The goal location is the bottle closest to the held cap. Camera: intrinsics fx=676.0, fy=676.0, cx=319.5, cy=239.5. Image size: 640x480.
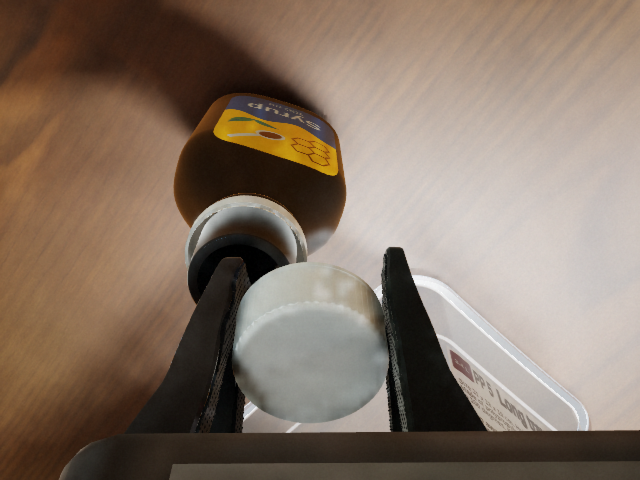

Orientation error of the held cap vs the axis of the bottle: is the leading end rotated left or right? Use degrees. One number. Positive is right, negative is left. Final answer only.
-1

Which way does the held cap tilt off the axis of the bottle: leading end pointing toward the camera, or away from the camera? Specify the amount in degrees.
4° toward

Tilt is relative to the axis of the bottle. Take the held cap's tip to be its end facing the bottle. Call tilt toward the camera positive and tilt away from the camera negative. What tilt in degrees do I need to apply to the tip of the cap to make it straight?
-4°
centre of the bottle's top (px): (240, 283)
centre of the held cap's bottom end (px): (310, 324)
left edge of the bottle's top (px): (185, 277)
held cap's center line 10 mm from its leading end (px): (310, 355)
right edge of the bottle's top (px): (294, 289)
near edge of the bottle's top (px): (245, 234)
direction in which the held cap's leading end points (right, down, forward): [-0.02, -0.49, 0.87]
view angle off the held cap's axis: 36°
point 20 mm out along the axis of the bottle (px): (230, 330)
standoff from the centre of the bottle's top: 17 mm
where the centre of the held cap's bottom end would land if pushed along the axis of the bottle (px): (311, 285)
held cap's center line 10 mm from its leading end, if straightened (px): (309, 352)
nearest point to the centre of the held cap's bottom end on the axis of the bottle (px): (232, 322)
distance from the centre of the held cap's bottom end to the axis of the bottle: 16 mm
